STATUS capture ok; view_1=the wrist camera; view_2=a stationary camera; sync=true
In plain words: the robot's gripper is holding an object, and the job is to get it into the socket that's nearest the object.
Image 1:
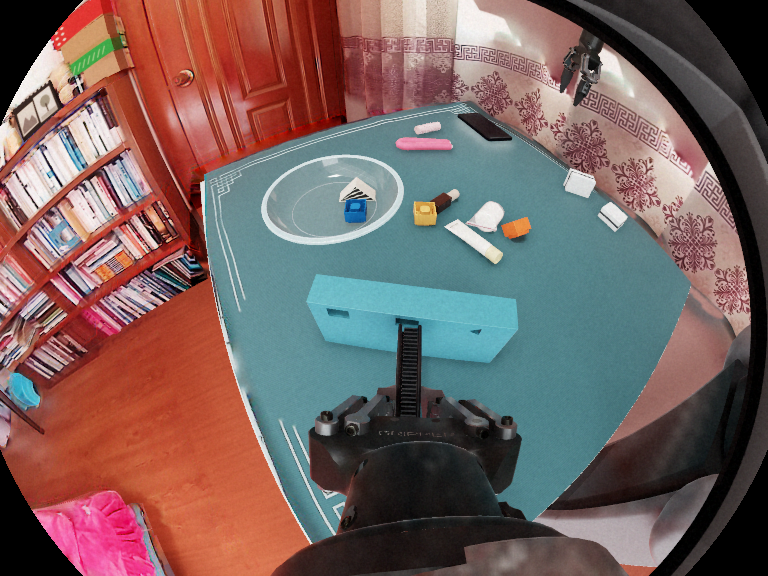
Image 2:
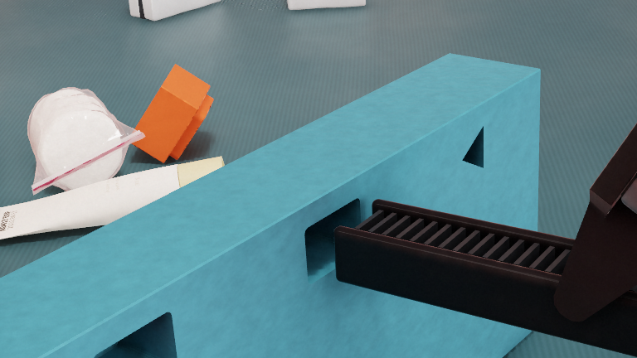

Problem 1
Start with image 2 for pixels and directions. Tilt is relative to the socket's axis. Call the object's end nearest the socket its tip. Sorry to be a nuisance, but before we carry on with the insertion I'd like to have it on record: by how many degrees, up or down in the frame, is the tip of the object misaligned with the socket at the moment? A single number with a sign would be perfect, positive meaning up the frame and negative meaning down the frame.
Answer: -3.3°
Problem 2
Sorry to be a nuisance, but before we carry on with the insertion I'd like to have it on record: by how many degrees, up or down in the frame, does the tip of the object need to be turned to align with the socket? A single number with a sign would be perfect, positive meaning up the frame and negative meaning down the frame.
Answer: +3.3°
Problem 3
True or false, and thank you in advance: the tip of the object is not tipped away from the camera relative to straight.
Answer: True
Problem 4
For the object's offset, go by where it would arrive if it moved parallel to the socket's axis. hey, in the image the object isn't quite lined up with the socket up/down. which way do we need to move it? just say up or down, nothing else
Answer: down
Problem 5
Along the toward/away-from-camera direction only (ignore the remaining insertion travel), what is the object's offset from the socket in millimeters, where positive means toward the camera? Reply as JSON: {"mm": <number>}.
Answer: {"mm": -2.4}
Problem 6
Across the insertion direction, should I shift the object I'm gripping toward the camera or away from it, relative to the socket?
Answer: I should shift it toward the camera.
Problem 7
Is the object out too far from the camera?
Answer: Yes
